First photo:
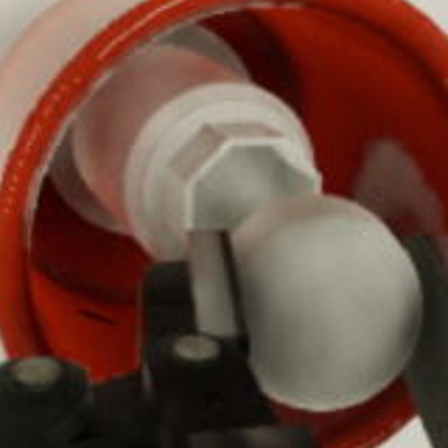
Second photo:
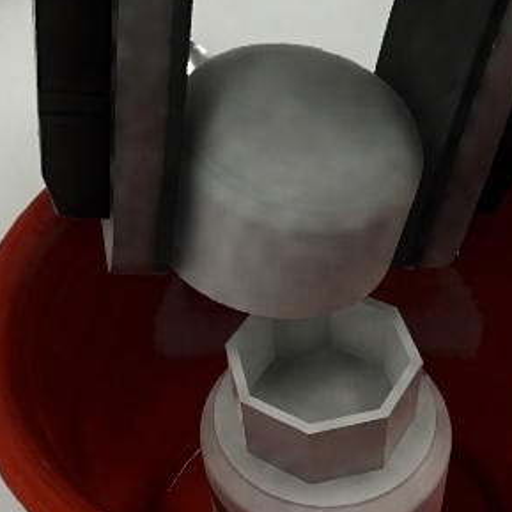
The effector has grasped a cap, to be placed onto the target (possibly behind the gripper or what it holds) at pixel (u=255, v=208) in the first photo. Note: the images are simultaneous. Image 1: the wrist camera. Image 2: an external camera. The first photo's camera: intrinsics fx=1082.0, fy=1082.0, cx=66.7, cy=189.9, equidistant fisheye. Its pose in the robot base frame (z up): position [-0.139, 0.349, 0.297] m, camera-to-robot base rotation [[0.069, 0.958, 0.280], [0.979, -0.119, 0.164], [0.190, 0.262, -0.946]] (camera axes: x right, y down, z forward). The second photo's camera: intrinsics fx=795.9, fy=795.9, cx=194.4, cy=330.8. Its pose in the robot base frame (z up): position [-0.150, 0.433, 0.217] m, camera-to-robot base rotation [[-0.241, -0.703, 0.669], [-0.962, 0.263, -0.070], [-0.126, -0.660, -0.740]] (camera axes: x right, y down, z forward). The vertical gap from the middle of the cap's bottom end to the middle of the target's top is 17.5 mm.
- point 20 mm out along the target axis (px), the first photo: [300, 245]

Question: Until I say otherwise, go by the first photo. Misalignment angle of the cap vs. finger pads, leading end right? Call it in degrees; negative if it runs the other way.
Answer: 0
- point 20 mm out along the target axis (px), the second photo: [317, 242]

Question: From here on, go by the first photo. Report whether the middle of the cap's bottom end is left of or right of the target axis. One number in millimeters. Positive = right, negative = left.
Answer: 3.5
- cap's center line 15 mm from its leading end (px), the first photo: [328, 316]
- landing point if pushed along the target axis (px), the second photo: [277, 309]
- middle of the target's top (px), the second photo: [319, 352]
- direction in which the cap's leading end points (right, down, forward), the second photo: [-0.14, 0.57, 0.81]
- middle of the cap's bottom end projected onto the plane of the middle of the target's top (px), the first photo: [271, 259]
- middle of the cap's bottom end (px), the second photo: [270, 216]

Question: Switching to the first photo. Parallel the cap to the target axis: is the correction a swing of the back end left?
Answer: no

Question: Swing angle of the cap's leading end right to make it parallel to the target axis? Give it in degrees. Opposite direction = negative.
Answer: -14

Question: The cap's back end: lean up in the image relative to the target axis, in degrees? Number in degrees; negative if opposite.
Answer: 9

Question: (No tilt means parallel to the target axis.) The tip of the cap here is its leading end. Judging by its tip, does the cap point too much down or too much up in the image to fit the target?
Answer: down

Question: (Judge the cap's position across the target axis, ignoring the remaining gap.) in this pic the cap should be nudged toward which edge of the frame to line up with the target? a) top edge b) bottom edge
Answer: a

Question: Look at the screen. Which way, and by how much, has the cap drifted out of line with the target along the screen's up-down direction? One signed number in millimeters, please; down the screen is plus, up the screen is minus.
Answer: +9.3 mm
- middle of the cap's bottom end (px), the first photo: [310, 294]
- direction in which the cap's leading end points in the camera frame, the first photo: [0.05, -0.11, 0.99]
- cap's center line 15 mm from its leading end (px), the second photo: [299, 123]

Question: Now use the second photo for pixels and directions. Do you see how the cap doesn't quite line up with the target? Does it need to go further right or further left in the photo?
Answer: It needs to go further right.

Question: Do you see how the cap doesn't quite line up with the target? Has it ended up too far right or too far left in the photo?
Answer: It's ended up too far left.

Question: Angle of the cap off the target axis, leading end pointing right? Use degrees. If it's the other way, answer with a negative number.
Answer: -15

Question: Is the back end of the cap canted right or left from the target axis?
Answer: right
